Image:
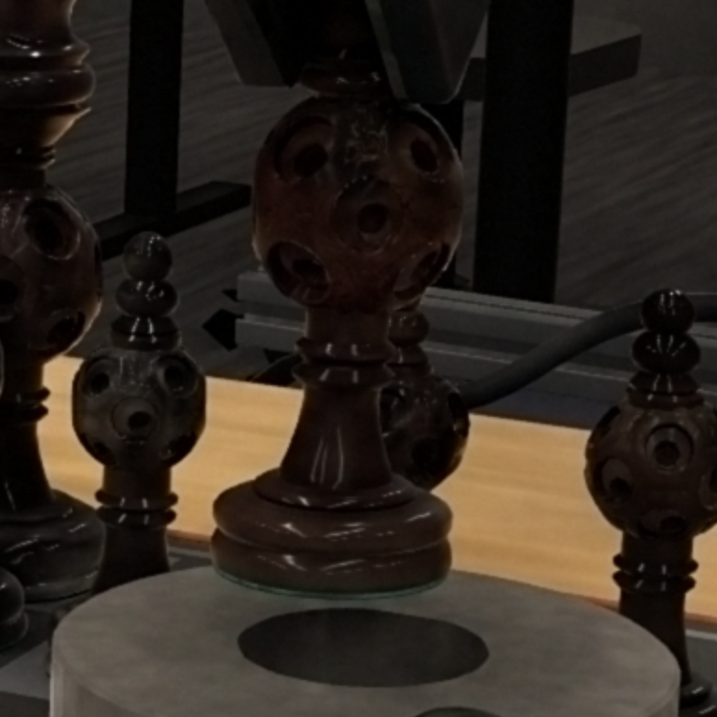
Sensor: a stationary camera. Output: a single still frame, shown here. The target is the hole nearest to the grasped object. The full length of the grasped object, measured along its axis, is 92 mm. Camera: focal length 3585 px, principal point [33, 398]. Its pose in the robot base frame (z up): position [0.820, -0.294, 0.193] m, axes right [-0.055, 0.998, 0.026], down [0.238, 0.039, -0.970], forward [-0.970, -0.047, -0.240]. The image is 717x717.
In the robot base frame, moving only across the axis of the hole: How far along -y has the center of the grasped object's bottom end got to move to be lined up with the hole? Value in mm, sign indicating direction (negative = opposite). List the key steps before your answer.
Move right ≈ 5.0 mm, along [0.04, 1.00, 0.00]
Move farther from the camera ≈ -0.8 mm, along [-1.00, 0.04, 0.00]
y: 5.0 × 1.0 + -0.8 × 0.04 = 5.0 mm
Answer: -5.0

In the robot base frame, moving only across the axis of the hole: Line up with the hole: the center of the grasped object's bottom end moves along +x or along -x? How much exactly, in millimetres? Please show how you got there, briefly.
Move right ≈ 5.0 mm, along [0.04, 1.00, 0.00]
Move farther from the camera ≈ -0.8 mm, along [-1.00, 0.04, 0.00]
x: 5.0 × 0.04 + -0.8 × -1.0 = 1.0 mm
Answer: +x, 1.0 mm

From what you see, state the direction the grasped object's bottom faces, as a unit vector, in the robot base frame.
[0.07, -0.02, -1.00]

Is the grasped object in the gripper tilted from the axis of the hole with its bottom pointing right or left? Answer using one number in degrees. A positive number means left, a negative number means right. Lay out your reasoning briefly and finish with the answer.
Bottom at [328, 573]
50 mm back along its center line: [353, 180]
If it were straight, that would be at [346, 183]
The difference has a component of 6.1 px right
At about 8.13 px/mm, that's 6.1 / 8.13 = 0.8 mm
Its top leans asin(0.8 / 50) = 1° that way, so its bottom points left
Answer: +1

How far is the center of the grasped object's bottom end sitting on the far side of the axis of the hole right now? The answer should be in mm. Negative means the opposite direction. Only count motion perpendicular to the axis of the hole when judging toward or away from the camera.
+0.8

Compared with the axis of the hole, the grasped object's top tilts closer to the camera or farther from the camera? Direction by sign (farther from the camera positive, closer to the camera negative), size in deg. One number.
+4

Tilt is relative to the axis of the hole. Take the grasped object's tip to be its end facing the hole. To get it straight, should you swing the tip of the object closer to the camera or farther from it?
farther

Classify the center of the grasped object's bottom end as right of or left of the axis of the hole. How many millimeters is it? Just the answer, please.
Left, 5.0 mm

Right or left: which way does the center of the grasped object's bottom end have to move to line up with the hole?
Right

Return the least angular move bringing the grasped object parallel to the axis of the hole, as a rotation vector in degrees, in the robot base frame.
[1, 4, 0]
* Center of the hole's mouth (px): [364, 646]
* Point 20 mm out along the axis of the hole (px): [372, 494]
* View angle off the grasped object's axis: 78°
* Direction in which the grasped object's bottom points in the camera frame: [-0.05, 0.98, 0.17]
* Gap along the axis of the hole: 9.2 mm
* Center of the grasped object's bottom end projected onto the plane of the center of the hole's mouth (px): [324, 642]
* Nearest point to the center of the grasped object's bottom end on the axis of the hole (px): [367, 577]
